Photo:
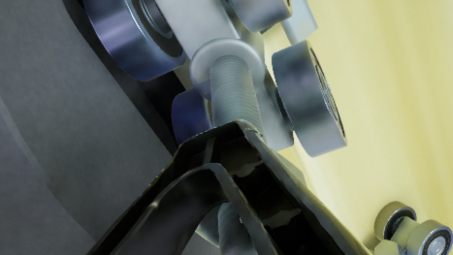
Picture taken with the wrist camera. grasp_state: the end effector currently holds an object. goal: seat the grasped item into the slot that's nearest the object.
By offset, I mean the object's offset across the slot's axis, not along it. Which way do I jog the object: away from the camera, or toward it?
toward
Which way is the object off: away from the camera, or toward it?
away
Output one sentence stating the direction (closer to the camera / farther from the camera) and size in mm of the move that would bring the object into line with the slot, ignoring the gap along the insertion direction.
Move it 1.6 mm closer to the camera.
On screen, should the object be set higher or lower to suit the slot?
higher
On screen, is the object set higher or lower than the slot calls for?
lower
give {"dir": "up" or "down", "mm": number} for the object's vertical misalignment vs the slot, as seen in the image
{"dir": "down", "mm": 5.4}
